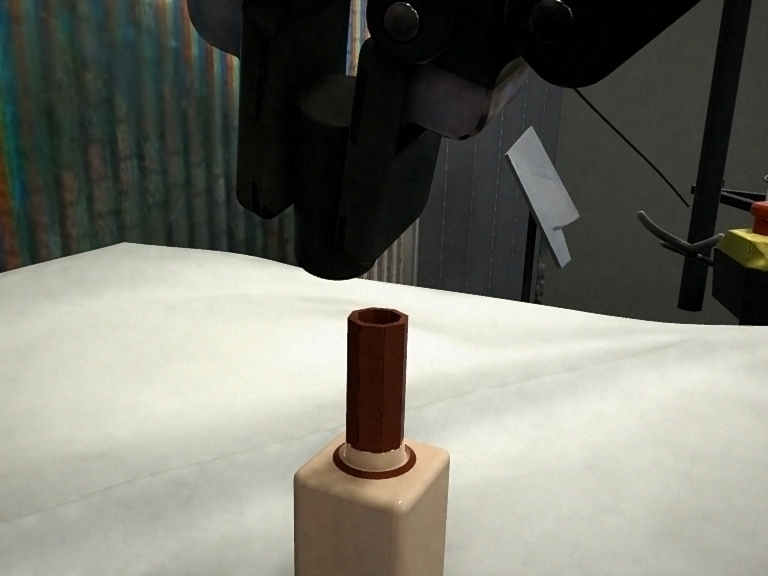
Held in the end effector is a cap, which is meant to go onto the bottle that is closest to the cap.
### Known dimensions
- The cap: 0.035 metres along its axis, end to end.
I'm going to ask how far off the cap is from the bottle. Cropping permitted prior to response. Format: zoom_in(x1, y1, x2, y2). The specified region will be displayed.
zoom_in(120, 70, 440, 390)
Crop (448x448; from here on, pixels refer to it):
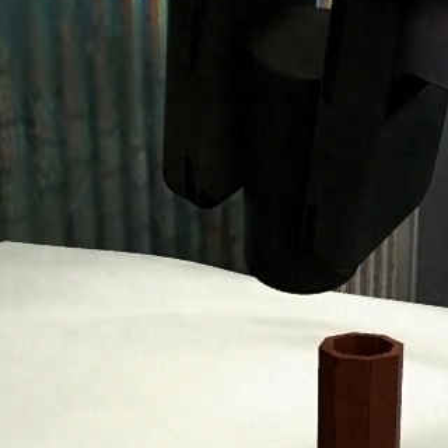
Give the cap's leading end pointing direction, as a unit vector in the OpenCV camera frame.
[-0.10, 0.70, 0.71]
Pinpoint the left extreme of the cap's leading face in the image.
[242, 251]
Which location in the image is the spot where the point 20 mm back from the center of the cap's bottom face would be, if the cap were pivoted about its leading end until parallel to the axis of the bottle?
[302, 113]
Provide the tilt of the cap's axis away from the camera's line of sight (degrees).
47
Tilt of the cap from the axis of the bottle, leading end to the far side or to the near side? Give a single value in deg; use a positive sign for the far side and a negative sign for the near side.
+29
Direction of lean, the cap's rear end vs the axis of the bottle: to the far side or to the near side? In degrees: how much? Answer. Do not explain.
29° to the near side
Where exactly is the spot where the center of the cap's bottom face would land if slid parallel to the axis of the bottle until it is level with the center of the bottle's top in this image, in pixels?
[301, 343]
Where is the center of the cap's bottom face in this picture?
[301, 254]
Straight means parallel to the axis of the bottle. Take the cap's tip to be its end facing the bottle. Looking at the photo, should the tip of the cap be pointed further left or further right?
It should be pointed further right.
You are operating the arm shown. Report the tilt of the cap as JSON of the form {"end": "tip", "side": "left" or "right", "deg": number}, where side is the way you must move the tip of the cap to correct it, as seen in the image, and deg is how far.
{"end": "tip", "side": "right", "deg": 3}
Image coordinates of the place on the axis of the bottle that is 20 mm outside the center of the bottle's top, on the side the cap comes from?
[364, 211]
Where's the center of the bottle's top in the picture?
[361, 345]
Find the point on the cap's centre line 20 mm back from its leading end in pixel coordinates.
[309, 141]
